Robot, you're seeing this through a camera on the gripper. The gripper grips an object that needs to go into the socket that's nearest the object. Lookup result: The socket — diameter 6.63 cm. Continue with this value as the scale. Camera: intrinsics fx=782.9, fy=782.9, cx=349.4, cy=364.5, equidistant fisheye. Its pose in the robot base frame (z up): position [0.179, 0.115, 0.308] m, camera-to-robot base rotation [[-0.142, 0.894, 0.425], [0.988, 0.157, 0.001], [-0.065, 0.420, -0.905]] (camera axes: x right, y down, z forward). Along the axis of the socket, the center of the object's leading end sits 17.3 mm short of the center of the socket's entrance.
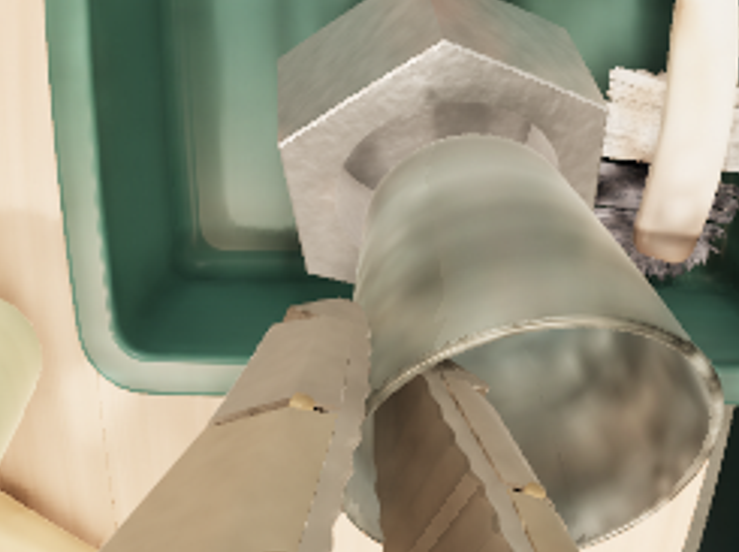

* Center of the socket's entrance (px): [449, 195]
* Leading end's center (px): [467, 220]
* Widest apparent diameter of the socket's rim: 227 px
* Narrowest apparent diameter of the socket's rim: 167 px
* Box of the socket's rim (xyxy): [335, 102, 559, 271]
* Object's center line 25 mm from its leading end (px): [484, 280]
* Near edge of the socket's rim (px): [425, 105]
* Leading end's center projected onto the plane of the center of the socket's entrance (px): [456, 178]
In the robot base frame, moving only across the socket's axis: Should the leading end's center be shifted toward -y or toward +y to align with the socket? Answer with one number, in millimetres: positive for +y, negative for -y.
-0.8
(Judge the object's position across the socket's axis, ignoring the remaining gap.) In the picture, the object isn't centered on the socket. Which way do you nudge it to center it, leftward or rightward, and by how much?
Leftward, 3.1 mm
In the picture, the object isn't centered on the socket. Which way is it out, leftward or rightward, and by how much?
Rightward, 3.1 mm
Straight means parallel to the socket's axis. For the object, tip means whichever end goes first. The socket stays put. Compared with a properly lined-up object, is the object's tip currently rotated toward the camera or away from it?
The tip is rotated 8° away from the camera.
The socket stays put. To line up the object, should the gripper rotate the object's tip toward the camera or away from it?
Rotate the tip 8° toward the camera.
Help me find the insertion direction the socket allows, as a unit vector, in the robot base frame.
[-0.47, -0.20, -0.86]
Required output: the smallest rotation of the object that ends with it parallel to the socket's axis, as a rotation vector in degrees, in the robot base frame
[-2, 8, -1]
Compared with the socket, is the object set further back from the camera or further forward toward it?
Further forward
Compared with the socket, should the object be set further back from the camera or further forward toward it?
Further back
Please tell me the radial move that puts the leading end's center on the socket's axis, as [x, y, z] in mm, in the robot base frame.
[5.8, -0.8, -3.0]
